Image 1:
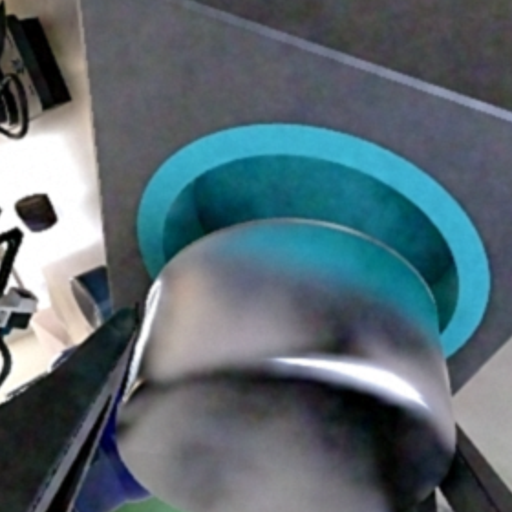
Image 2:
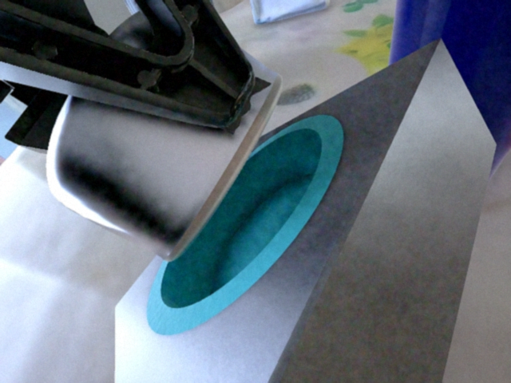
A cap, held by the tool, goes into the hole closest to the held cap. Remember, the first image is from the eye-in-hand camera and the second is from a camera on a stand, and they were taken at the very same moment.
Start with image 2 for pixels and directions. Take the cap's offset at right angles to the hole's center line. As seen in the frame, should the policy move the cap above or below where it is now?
Below
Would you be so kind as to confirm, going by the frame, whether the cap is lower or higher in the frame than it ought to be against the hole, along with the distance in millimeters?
Higher, 7 mm
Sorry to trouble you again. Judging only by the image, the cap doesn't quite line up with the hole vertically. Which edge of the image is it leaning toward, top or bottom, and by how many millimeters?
Top, 7 mm
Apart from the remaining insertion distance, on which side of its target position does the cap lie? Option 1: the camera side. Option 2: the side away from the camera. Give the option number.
2
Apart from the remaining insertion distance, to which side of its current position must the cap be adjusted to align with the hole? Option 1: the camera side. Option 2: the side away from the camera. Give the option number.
1
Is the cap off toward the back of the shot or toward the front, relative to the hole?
Toward the back
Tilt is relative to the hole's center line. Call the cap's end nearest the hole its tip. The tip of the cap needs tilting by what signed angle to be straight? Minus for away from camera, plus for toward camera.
-6°
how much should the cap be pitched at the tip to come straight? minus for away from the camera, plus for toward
-6°
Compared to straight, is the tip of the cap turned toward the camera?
Yes
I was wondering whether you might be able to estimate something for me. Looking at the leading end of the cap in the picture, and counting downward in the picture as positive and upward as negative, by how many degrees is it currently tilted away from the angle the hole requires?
-11°
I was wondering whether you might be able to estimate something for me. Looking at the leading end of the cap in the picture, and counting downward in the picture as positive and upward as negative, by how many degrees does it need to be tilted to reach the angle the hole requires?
+11°
